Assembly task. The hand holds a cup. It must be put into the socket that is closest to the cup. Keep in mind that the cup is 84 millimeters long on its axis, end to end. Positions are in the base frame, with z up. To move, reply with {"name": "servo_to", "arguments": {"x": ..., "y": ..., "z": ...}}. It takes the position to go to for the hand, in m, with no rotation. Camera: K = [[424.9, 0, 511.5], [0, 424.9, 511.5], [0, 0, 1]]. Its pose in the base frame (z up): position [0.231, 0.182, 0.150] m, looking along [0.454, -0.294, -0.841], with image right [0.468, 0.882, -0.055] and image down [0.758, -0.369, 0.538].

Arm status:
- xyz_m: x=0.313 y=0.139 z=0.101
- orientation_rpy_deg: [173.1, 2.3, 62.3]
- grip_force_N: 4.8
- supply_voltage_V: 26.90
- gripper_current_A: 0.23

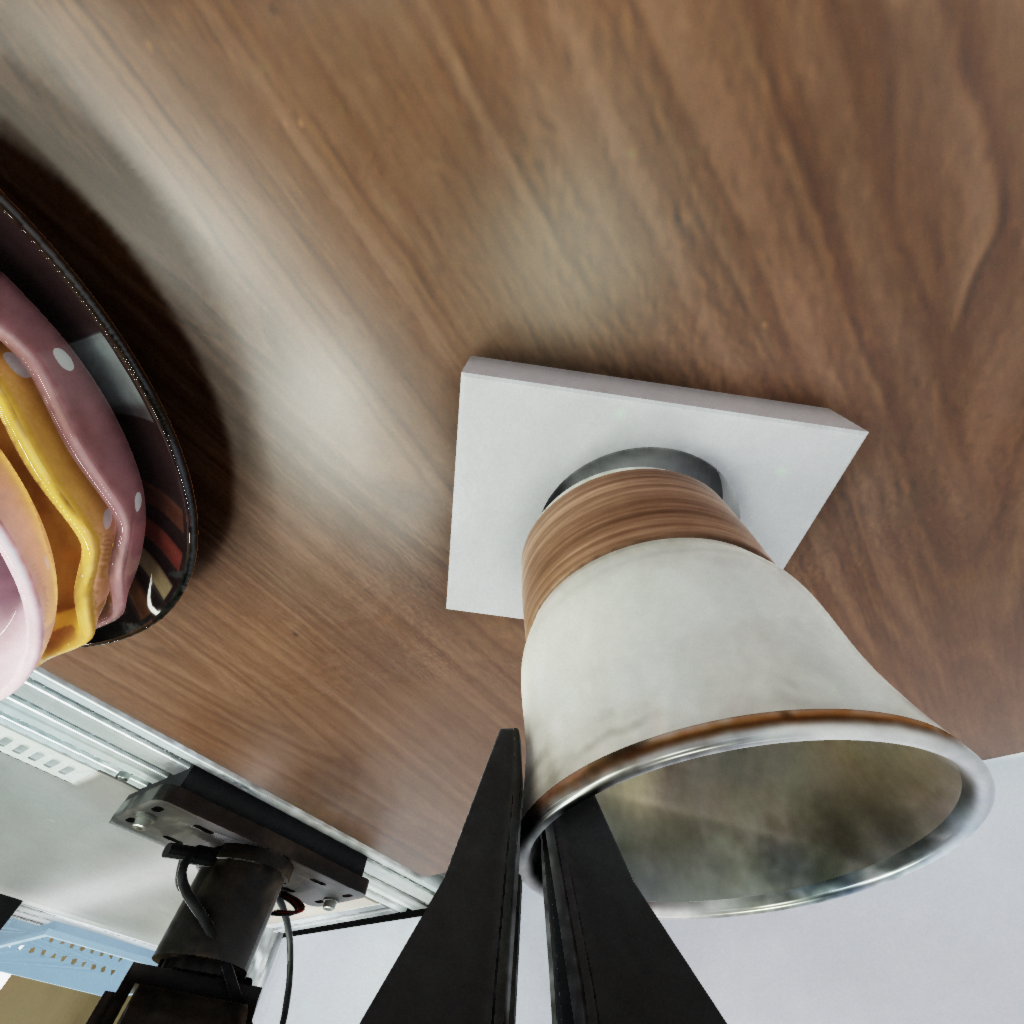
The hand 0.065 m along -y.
{"name": "servo_to", "arguments": {"x": 0.313, "y": 0.074, "z": 0.101}}

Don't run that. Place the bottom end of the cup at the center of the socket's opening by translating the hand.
{"name": "servo_to", "arguments": {"x": 0.319, "y": 0.144, "z": 0.089}}

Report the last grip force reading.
4.8 N
